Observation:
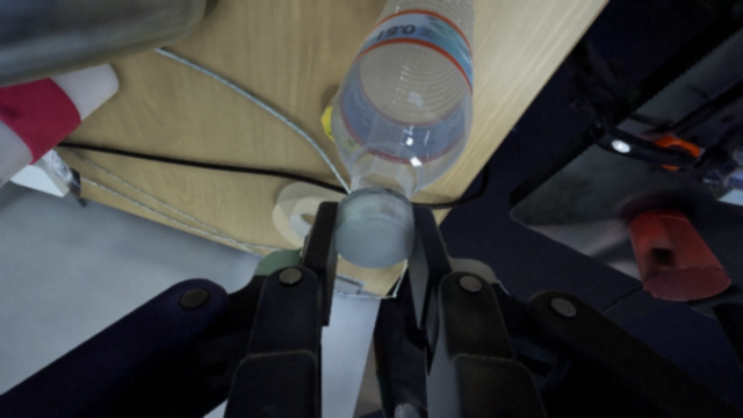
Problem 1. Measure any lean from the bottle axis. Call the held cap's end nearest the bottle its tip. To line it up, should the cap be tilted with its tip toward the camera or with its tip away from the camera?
Tilt it 9° with its tip toward the camera.

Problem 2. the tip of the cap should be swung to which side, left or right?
right

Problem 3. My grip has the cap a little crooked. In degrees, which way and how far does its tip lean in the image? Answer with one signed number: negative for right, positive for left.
11°

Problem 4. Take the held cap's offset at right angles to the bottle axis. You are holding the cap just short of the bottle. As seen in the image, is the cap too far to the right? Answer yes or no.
Yes

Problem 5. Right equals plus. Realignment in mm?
-0.7 mm

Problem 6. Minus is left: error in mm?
0.7 mm

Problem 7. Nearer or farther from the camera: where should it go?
nearer

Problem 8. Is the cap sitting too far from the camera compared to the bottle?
Yes
